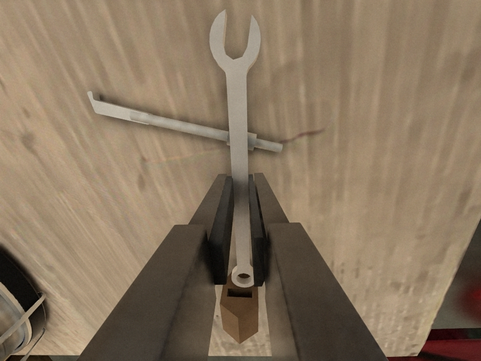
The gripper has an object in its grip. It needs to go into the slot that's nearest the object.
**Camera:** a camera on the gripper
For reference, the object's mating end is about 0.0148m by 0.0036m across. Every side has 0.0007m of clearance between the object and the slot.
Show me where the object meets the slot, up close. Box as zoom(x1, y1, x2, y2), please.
zoom(190, 220, 300, 330)
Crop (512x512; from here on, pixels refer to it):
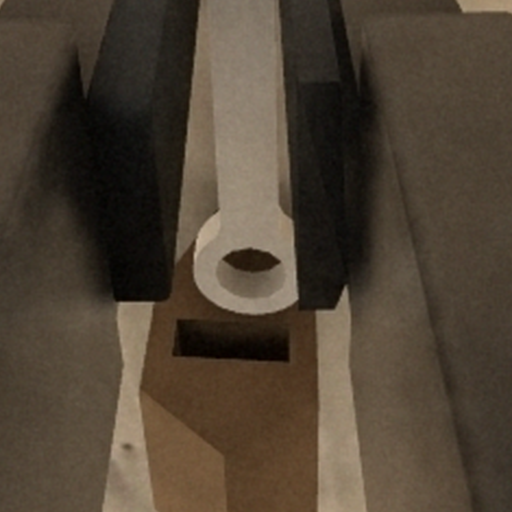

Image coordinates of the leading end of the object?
(253, 300)

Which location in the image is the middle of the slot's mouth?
(231, 339)

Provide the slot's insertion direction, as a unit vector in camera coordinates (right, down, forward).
[0.03, 0.92, 0.38]

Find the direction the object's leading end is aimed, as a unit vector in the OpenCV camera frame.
[0.04, 0.93, 0.36]

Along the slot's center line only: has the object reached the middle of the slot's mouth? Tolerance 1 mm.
No

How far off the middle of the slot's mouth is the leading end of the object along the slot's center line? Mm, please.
10.9 mm

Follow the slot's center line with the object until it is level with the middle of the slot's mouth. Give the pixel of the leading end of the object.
(255, 353)

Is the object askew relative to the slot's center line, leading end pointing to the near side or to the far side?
Near side

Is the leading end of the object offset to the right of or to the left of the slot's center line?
Right

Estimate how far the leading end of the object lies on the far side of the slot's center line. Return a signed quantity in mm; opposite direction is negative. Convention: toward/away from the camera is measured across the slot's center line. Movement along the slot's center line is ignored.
-1.9
